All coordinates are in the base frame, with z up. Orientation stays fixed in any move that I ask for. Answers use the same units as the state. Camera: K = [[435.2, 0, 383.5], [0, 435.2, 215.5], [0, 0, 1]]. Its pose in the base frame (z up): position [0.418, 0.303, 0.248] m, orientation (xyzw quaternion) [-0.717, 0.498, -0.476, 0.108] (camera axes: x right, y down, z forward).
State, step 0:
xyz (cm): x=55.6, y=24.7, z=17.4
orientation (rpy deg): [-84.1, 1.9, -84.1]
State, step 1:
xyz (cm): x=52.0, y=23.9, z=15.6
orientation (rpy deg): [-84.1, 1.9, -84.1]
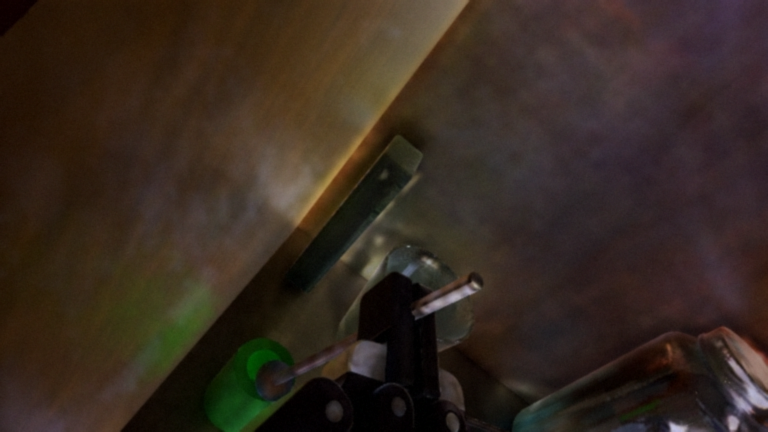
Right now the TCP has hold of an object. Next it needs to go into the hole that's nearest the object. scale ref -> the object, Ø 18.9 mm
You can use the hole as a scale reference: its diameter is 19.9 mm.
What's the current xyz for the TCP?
x=52.0, y=23.9, z=15.6
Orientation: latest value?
[-84.1, 1.9, -84.1]
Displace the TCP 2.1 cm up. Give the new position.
x=52.0, y=23.9, z=17.7
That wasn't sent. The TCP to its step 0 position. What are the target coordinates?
x=55.6, y=24.7, z=17.4
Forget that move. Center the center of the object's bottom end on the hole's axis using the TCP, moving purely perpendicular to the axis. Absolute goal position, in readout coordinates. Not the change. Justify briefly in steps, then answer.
Now at x=52.0, y=23.9, z=15.6
Move by x=0.7, y=0.4, z=0.0
x: 52.0 + 0.7 = 52.7
y: 23.9 + 0.4 = 24.3
z: 15.6 + 0.0 = 15.6
Answer: x=52.7, y=24.3, z=15.6
